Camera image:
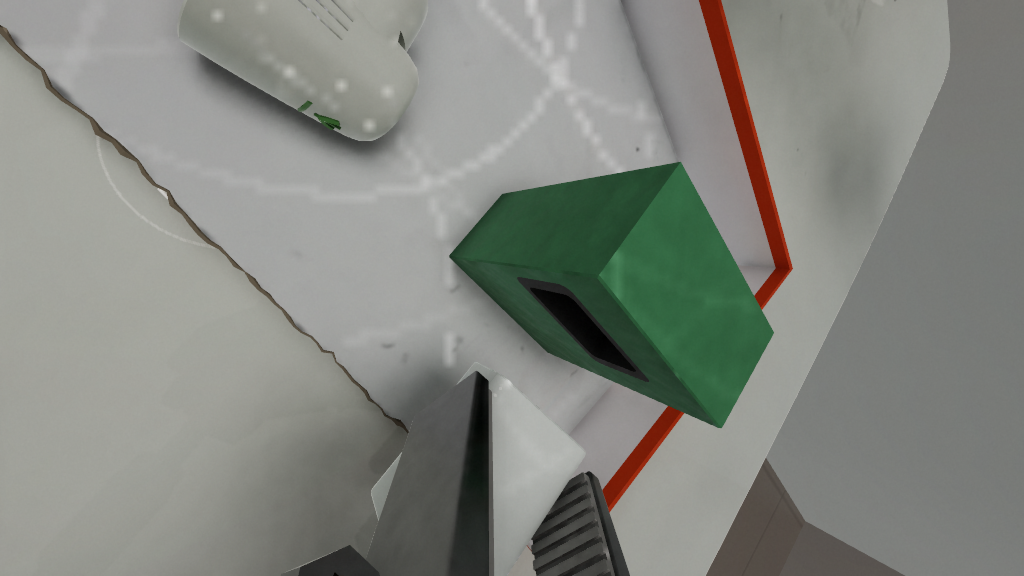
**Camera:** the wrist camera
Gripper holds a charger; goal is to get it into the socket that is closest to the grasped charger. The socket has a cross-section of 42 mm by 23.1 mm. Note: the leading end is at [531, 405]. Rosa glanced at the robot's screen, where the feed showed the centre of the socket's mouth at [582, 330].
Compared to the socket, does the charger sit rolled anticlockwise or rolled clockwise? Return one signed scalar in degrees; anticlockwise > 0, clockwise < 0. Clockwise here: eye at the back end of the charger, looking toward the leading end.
6.1

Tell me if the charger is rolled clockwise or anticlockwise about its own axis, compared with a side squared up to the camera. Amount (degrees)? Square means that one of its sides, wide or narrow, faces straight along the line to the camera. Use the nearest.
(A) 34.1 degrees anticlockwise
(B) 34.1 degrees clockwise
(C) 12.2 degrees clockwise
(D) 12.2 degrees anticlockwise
B

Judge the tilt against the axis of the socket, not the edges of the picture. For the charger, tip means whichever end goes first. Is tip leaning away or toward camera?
away

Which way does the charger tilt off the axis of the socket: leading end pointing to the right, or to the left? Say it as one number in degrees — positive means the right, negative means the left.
1.0
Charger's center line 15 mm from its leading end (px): [501, 446]
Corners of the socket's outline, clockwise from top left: [526, 286], [570, 295], [639, 373], [592, 355]
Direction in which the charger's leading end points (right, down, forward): [0.61, -0.74, 0.29]
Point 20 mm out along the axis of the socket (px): [548, 378]
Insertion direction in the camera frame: [0.60, -0.76, 0.25]
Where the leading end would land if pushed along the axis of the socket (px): [584, 329]
